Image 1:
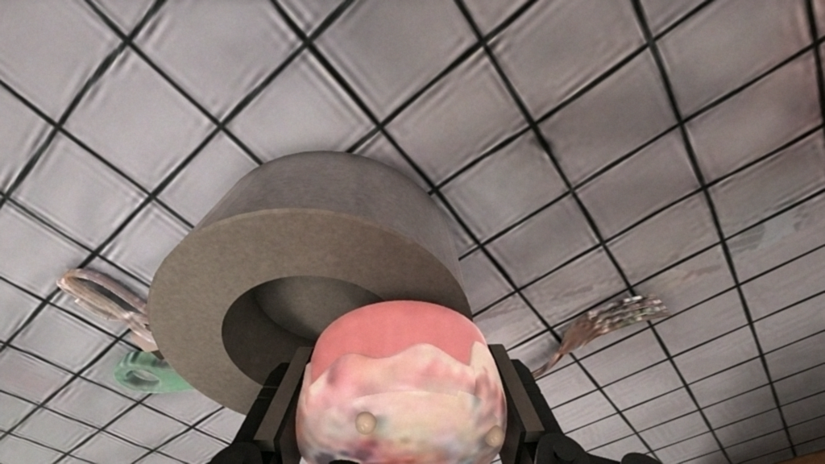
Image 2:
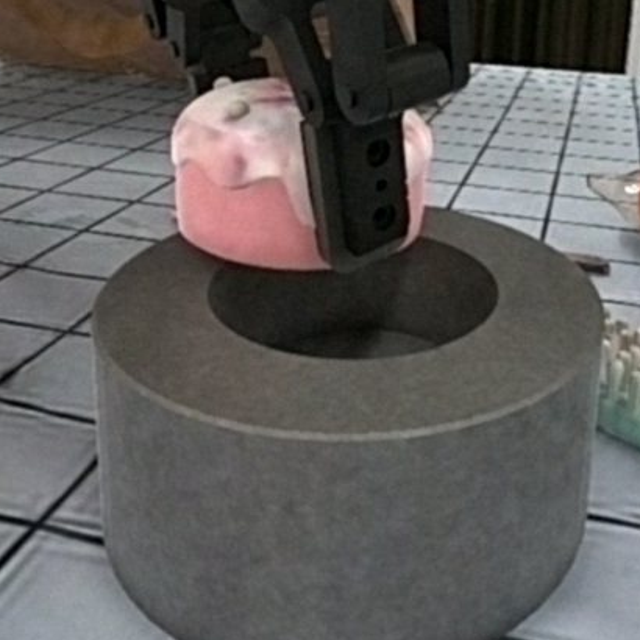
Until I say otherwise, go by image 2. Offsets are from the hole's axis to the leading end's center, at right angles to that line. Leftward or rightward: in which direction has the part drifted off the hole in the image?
Leftward
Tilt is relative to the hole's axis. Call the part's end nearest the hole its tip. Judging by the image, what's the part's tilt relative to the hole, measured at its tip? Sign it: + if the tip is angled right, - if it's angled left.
-2.1°
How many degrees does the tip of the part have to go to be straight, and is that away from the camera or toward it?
1.7°, away from the camera
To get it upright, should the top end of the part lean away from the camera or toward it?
toward
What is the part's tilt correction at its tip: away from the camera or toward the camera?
The tip needs 1.7° away from the camera.
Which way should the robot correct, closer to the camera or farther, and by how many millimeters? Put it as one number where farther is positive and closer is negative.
-28.1 mm
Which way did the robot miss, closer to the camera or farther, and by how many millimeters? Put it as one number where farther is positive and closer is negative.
+28.1 mm
